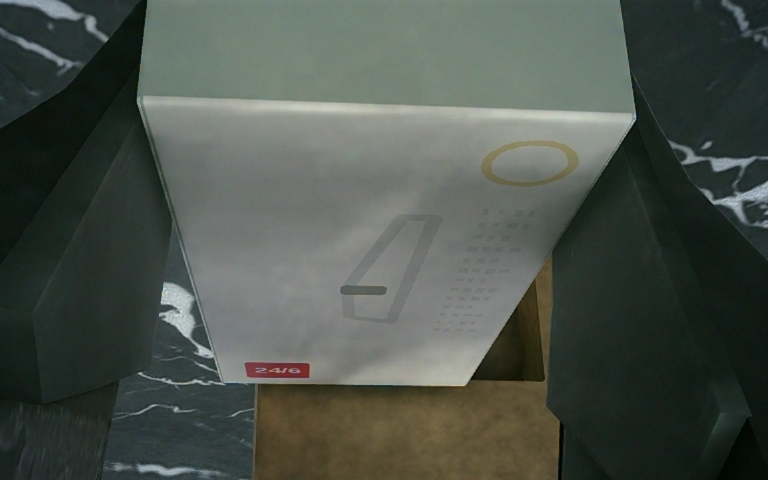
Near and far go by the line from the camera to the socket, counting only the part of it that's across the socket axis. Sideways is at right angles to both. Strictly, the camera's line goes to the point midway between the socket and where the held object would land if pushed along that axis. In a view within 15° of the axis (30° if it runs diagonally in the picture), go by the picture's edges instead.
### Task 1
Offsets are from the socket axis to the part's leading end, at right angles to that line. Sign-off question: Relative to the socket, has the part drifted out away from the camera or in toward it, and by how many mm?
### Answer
In toward the camera, 9.8 mm
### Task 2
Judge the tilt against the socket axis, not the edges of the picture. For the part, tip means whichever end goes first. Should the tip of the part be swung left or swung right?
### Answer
It should be swung left.
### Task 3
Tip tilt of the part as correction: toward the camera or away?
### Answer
As correction, the tip should be tilted 2° toward the camera.
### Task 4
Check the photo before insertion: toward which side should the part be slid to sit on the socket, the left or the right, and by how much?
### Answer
The right, 16.0 mm
